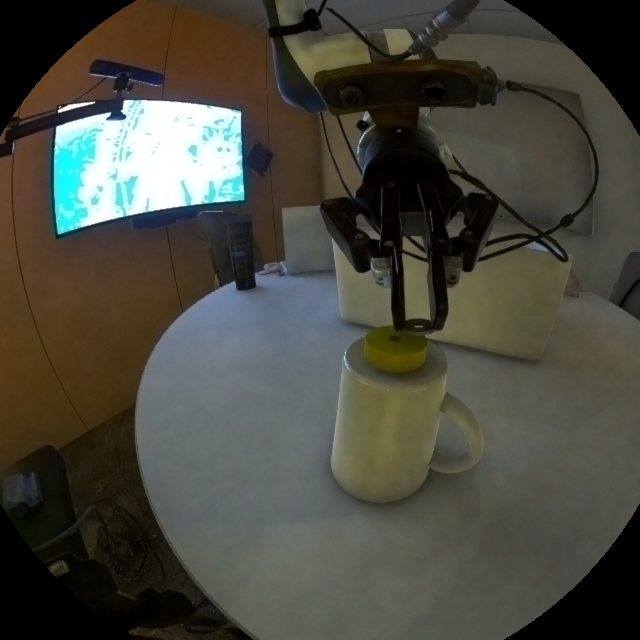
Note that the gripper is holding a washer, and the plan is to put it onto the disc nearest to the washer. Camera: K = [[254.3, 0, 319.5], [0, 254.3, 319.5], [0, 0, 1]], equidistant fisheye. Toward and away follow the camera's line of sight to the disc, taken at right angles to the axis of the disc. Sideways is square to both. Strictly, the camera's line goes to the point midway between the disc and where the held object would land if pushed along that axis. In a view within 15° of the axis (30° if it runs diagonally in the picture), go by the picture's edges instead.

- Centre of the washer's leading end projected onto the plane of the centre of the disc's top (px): (416, 341)
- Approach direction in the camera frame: [0.05, 0.92, 0.40]
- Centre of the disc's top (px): (396, 338)
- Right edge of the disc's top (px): (427, 341)
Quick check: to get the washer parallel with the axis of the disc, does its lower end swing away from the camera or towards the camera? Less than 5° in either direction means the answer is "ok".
ok
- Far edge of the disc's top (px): (398, 325)
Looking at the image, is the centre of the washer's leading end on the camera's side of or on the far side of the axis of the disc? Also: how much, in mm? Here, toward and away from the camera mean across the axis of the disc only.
Camera's side, 2 mm
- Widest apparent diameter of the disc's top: 63 px
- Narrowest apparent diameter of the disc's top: 29 px
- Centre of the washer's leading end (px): (418, 328)
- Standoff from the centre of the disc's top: 8 mm
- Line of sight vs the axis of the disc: 63°
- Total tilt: 5°
